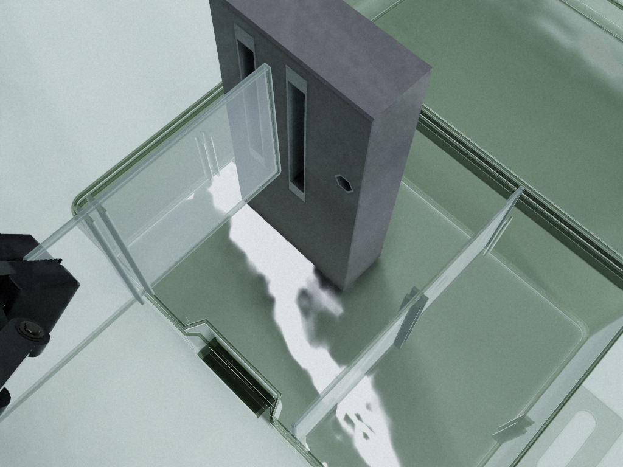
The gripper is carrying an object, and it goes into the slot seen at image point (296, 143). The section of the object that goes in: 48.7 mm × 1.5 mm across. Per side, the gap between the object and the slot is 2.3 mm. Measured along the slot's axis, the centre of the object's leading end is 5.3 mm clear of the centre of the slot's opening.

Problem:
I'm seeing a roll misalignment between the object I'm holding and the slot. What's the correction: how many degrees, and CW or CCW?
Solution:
2.9° CW
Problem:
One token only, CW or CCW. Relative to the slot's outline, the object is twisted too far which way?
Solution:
CCW
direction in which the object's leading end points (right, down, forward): [0.69, -0.65, 0.32]
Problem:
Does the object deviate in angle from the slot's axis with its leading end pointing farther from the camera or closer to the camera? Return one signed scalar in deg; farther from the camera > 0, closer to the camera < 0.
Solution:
0.9
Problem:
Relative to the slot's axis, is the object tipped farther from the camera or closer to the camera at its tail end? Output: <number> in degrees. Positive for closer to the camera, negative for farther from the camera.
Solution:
0.9
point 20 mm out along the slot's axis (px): (246, 186)
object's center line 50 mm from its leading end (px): (132, 244)
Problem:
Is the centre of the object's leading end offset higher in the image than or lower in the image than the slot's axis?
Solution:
higher
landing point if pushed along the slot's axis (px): (288, 111)
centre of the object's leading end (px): (274, 123)
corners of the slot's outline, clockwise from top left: (287, 80), (304, 94), (303, 193), (290, 181)
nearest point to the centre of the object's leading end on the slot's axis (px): (283, 154)
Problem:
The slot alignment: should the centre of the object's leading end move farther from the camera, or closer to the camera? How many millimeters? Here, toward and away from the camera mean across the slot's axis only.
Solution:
farther, 10.1 mm
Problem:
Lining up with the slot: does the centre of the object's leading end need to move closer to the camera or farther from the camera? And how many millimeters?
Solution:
farther, 10.1 mm
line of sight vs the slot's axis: 68.0°
